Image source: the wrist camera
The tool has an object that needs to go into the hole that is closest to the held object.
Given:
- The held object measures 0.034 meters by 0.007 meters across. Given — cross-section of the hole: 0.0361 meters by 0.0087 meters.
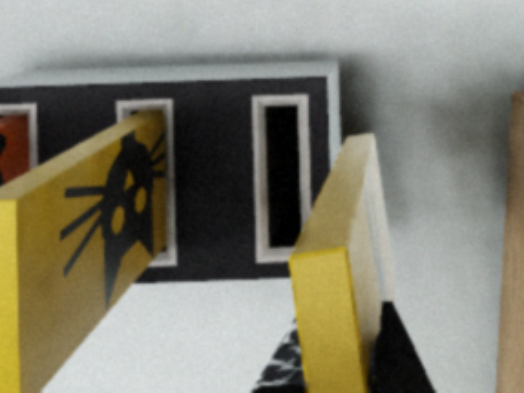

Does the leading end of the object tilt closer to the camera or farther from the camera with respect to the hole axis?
farther
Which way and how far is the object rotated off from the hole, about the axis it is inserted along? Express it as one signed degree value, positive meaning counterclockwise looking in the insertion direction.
+7°
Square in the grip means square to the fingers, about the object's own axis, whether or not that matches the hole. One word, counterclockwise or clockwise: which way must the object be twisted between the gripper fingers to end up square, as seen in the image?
clockwise
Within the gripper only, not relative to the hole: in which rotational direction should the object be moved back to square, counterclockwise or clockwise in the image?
Clockwise
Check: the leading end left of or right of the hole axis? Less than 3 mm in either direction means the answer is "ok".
right
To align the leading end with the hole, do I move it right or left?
left
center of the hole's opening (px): [282, 178]
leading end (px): [370, 205]
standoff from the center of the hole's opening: 5.9 mm
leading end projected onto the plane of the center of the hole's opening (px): [371, 197]
